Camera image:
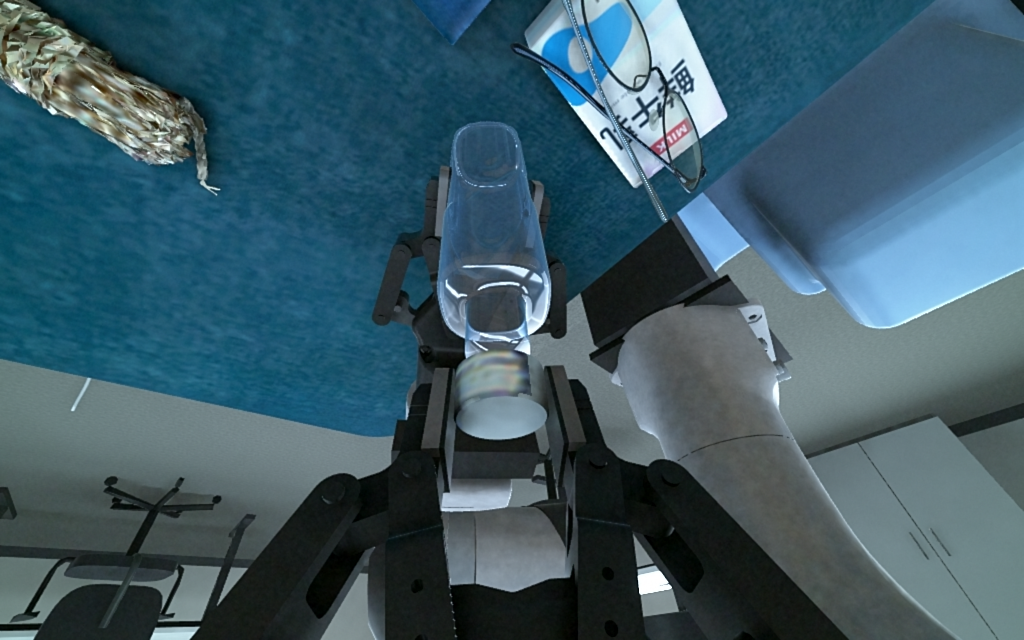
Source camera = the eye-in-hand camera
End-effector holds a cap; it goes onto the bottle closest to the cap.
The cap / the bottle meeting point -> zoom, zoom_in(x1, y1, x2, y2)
zoom_in(410, 310, 560, 460)
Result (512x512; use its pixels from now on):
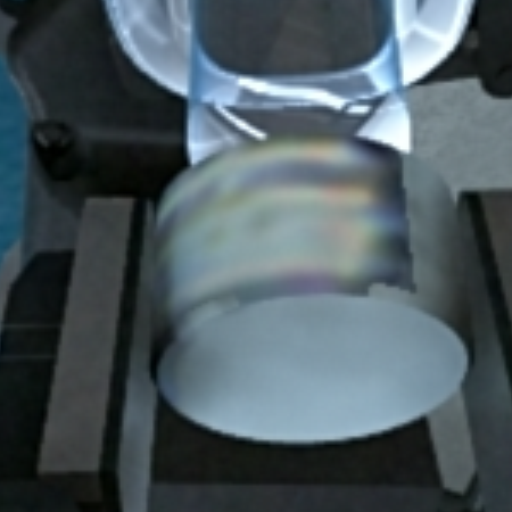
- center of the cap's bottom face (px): (306, 224)
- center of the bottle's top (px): (299, 149)
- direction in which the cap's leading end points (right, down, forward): [-0.07, -0.75, 0.65]
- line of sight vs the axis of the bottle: 53°
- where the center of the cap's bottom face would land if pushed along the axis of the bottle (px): (303, 164)
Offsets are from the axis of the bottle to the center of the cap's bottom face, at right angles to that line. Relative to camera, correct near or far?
Near
